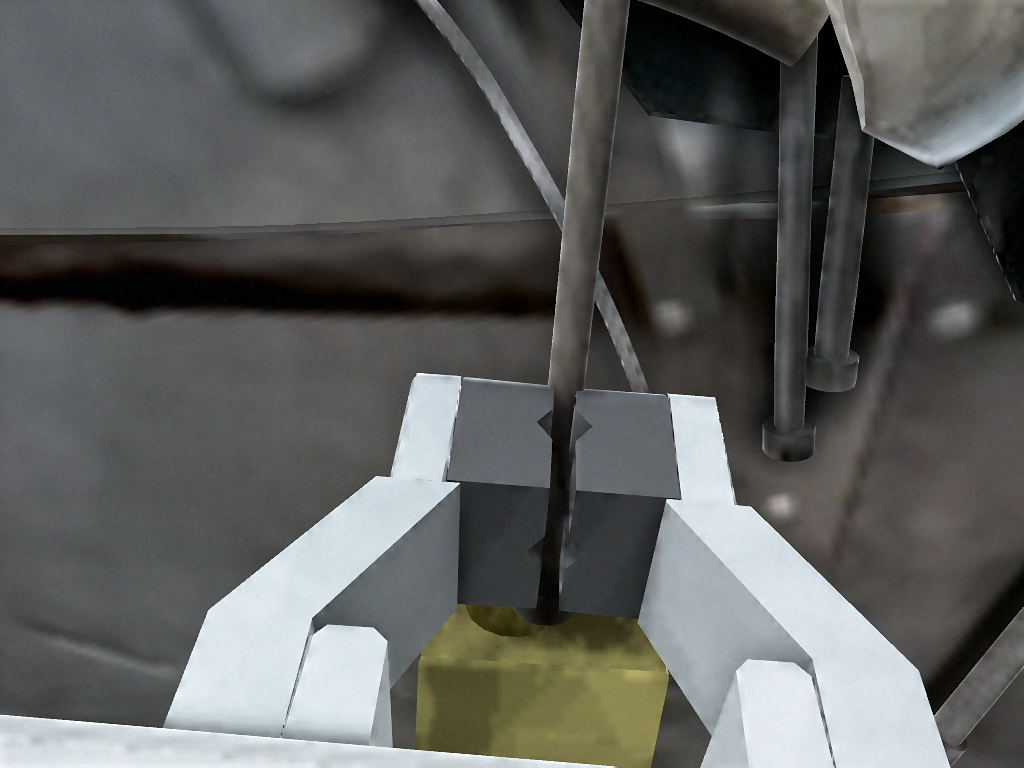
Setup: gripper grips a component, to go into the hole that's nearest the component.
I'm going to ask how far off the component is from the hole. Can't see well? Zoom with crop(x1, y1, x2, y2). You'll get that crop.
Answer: crop(330, 358, 740, 768)
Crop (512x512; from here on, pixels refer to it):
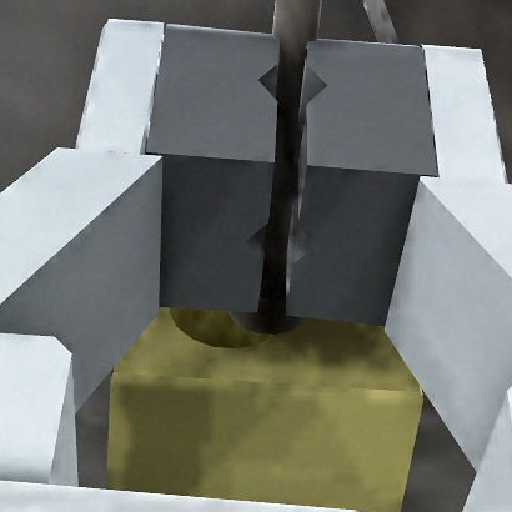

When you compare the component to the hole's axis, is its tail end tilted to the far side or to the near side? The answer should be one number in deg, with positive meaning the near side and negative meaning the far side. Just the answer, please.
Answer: 1

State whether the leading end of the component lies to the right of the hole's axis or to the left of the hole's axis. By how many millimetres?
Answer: right, 3.8 mm

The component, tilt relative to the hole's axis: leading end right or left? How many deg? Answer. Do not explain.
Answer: 0°

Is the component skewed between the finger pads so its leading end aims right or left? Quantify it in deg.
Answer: 0°

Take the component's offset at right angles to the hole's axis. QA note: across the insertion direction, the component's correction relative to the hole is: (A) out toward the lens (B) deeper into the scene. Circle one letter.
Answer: B

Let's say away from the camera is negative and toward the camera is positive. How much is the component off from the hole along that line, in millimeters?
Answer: +3.2 mm
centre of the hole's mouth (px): x=226, y=308
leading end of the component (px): x=266, y=306
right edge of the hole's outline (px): x=283, y=315
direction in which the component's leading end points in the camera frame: [-0.07, 0.88, 0.47]
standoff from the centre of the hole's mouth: 3.6 mm
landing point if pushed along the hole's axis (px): x=262, y=335
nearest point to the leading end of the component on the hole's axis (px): x=229, y=279
